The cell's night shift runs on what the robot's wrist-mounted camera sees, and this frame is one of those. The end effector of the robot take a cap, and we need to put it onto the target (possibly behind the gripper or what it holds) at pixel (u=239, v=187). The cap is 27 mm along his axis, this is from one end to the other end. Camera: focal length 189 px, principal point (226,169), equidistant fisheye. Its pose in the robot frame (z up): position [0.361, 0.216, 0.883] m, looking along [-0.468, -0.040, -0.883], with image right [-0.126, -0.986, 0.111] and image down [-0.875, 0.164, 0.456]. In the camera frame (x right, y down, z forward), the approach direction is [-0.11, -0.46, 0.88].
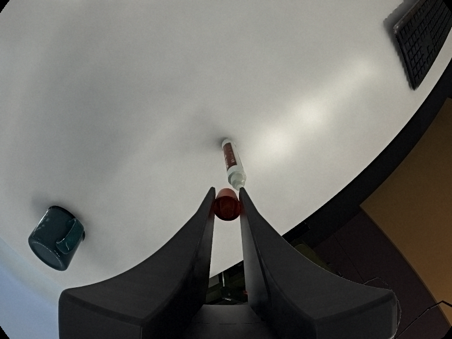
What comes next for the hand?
Tilt the cap's tail end 7 deg right and 15 deg away from the camera, pivoting on its leading end. Move the cap 11.5 mm right and 5.1 mm away from the camera. Then guide it straight on.
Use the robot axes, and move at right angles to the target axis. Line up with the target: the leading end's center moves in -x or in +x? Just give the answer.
-x
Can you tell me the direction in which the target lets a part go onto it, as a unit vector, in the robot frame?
[0.00, 0.00, -1.00]
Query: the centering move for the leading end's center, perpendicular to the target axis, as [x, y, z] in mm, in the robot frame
[-3.9, -11.9, 0.0]
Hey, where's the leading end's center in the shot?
(227,196)
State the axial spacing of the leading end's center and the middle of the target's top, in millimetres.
15.0 mm
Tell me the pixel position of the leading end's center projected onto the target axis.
(242,198)
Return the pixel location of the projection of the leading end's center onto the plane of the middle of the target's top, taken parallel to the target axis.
(225,186)
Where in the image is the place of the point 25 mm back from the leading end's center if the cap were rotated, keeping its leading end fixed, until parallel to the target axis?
(231,218)
